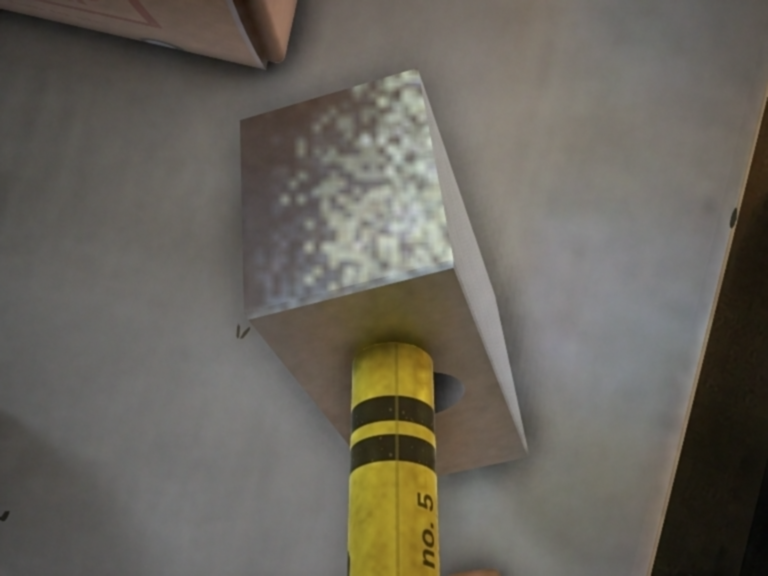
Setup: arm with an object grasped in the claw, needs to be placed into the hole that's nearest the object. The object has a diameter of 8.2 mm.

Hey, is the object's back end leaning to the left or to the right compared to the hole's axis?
Left

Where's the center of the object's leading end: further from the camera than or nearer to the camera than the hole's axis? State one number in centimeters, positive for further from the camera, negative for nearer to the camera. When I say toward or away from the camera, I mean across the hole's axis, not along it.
-0.93

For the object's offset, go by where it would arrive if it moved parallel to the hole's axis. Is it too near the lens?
Yes
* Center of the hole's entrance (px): [417, 395]
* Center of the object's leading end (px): [392, 361]
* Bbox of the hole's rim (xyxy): [370, 372, 464, 417]
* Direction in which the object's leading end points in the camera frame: [0.00, -0.82, 0.57]

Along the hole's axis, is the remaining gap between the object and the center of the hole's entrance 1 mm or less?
Yes
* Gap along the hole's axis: 0.05 cm
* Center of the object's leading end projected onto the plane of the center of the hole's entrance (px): [392, 356]
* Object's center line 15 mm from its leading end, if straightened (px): [410, 500]
